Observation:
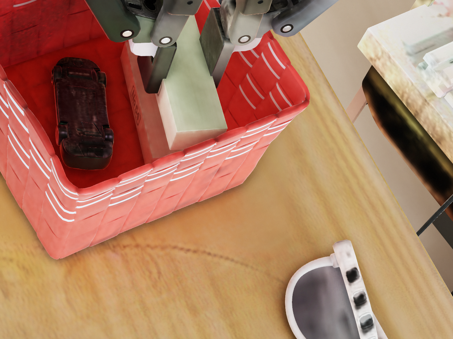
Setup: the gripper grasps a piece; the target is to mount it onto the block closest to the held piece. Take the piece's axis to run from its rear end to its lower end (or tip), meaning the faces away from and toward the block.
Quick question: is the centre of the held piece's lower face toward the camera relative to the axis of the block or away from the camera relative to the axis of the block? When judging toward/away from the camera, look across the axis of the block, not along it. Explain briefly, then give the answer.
Lower end at [176, 81], block at [161, 96]
Gap along the axis ≈ 47.9 mm
Pushed straight on, it lands at [154, 136]
Its miss has a component of 39.8 px toward the camera
Scale that way ≈ 1.54 px/mm
Offset = 39.8 / 1.54 = 25.8 mm
Answer: toward
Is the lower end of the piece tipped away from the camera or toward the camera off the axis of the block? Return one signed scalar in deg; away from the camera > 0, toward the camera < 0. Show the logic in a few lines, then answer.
If it were straight, the piece would be seen about 39° from end-on
It's seen about 39° from end-on
Its rear end leans 39 - 39 = 0°
Answer: 0
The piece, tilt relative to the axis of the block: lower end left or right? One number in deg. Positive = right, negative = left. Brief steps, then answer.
Lower end at [176, 81]
10 mm back along its center line: [181, 69]
If it were straight, that would be at [181, 69]
The difference has a component of 0.3 px left
At about 2.16 px/mm, that's 0.3 / 2.16 = 0.1 mm
Its rear end leans asin(0.1 / 10) = 1° that way, so its lower end points right
Answer: 1
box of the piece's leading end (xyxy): [135, 18, 219, 150]
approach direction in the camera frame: [-0.27, 0.52, 0.81]
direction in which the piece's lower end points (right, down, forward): [-0.26, 0.52, 0.81]
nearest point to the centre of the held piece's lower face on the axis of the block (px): [182, 40]
